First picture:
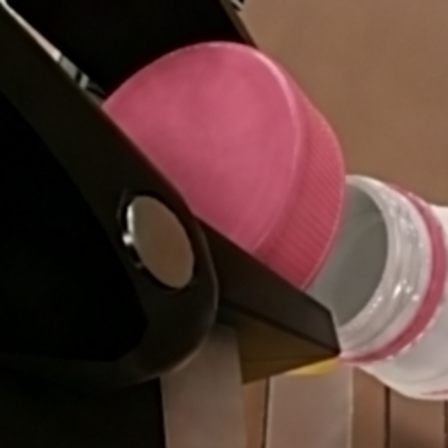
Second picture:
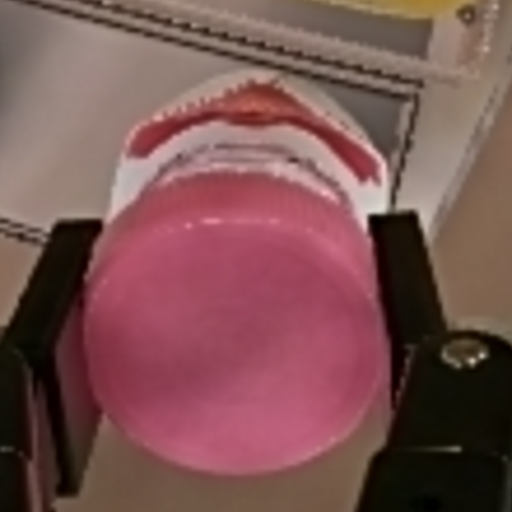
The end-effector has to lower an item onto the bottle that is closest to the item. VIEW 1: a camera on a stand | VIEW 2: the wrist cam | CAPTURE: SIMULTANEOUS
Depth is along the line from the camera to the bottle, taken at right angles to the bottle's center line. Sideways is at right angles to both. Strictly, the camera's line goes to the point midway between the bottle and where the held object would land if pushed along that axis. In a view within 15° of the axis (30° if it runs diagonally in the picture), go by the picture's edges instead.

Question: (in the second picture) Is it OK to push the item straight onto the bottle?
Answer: Not yet. Swing the item's rear end 16° up in the image, pivoting on its leading end. Then guide it straight on.
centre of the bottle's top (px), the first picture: (319, 256)
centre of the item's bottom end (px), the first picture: (216, 210)
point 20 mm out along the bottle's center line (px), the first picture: (245, 226)
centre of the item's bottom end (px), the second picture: (236, 311)
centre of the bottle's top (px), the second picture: (239, 275)
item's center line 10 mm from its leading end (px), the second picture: (232, 346)
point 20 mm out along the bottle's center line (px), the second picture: (234, 299)
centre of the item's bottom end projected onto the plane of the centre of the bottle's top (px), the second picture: (241, 278)
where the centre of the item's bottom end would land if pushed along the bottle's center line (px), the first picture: (320, 254)
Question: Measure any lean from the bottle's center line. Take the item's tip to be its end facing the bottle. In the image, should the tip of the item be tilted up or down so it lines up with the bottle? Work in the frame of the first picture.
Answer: up
